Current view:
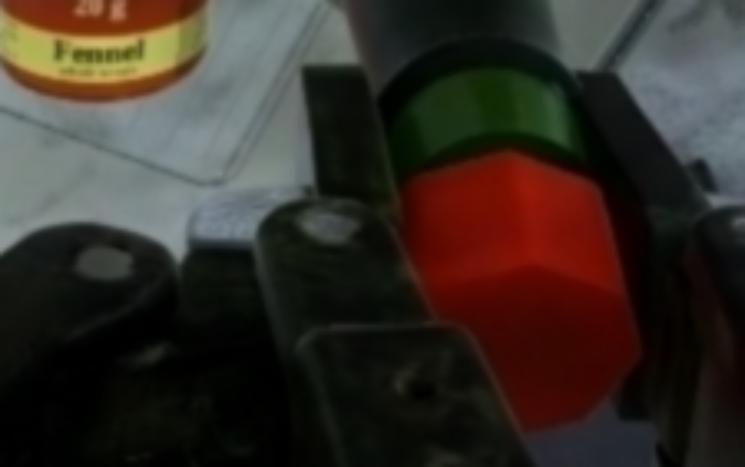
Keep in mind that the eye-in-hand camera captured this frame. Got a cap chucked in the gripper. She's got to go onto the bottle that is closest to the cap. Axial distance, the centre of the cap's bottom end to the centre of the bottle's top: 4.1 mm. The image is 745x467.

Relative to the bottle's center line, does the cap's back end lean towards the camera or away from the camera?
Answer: Away
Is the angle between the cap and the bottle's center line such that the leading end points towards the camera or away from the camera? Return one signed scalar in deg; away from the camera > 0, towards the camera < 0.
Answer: -5
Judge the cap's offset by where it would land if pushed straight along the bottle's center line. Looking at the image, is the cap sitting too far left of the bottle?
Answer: Yes
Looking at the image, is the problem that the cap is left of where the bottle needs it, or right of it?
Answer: It's left of it.
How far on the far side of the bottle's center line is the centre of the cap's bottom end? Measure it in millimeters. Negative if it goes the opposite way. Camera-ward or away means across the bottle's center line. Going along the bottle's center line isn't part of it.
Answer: 0.5
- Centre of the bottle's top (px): (497, 215)
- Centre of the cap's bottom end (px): (489, 248)
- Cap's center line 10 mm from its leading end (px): (506, 322)
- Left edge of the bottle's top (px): (398, 236)
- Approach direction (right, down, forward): [0.00, -0.52, 0.85]
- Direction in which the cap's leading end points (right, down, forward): [-0.02, -0.59, 0.81]
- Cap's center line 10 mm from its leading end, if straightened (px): (505, 316)
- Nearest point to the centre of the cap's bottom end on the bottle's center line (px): (504, 240)
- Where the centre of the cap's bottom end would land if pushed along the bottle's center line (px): (483, 222)
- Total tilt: 5°
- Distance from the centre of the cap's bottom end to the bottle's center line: 1.6 mm
